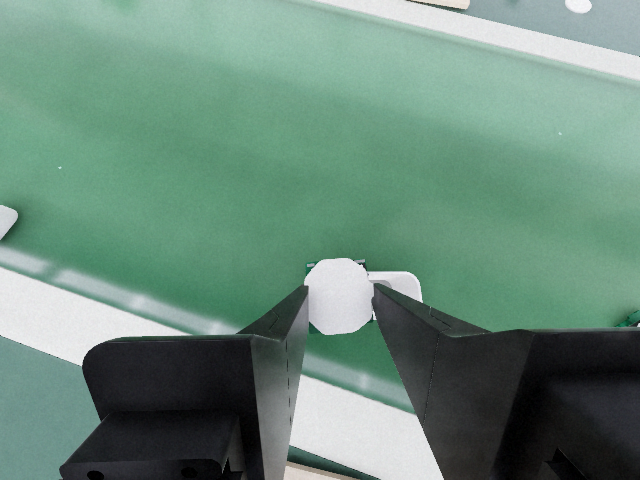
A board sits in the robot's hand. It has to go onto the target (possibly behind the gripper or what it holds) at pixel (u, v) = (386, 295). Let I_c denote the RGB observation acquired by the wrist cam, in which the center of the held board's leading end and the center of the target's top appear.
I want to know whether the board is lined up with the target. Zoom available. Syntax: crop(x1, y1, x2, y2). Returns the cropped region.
crop(220, 140, 540, 460)
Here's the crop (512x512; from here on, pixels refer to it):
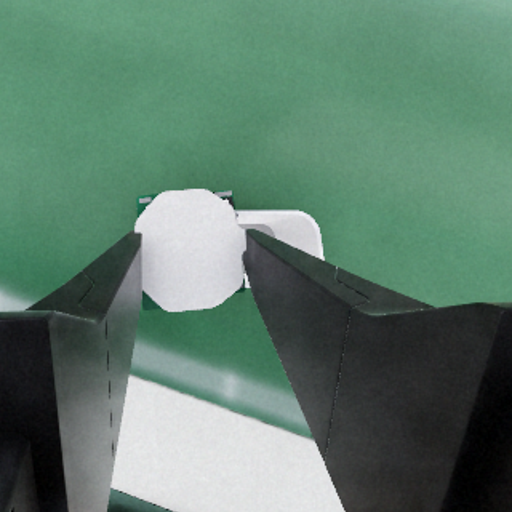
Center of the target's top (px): (265, 248)
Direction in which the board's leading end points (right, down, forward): [-0.04, 0.25, 0.97]
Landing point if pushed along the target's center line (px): (188, 246)
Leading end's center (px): (189, 246)
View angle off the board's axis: 7°
